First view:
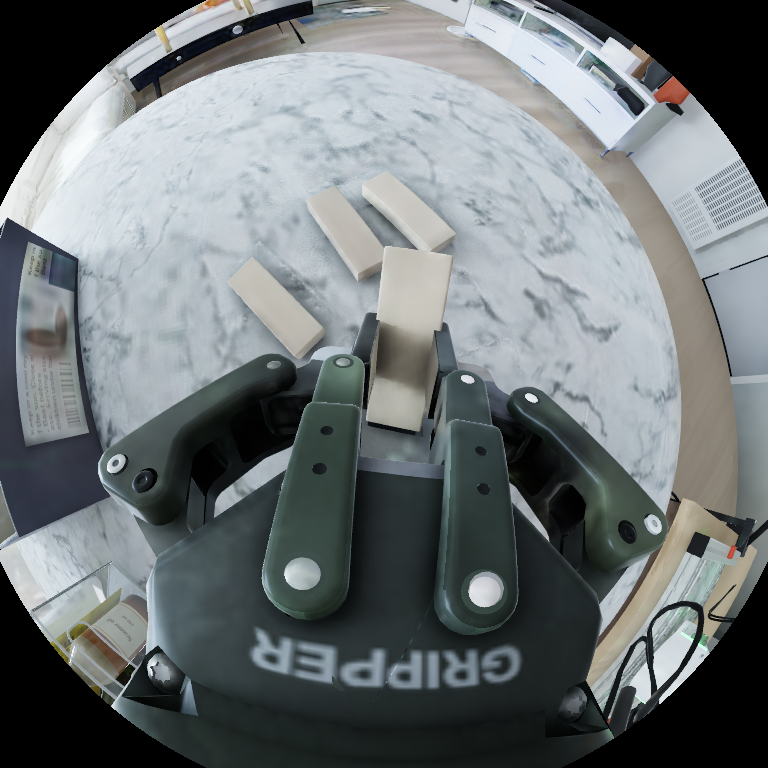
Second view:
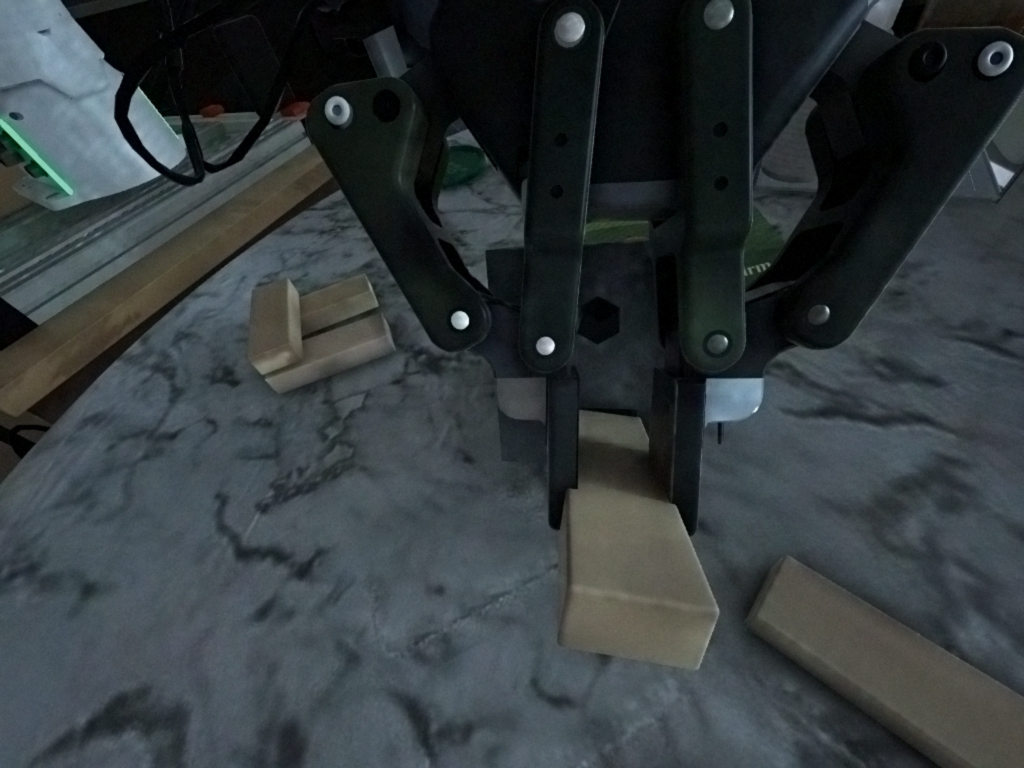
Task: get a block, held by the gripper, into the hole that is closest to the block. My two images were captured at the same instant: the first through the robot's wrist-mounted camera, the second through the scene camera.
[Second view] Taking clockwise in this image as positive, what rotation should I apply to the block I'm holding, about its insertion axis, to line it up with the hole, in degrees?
-9°

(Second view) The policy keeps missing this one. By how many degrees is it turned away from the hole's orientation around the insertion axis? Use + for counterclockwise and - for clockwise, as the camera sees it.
-9°

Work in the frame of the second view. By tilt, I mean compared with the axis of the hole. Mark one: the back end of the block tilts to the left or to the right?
right

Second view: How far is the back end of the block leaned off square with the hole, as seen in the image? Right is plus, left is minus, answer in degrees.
6°

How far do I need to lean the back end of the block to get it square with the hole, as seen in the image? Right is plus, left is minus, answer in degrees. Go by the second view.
-6°

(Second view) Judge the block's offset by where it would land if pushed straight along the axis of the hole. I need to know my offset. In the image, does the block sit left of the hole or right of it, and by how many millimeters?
Right of it, 1 mm

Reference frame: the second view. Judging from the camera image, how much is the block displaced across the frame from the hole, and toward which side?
1 mm toward the right

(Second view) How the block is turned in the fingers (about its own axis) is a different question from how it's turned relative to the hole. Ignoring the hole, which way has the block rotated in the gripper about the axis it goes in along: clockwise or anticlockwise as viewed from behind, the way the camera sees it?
clockwise

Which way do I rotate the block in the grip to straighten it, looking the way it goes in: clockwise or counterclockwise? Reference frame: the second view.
counterclockwise

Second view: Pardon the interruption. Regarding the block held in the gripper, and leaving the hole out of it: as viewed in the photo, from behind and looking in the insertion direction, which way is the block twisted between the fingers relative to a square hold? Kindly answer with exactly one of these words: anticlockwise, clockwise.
clockwise
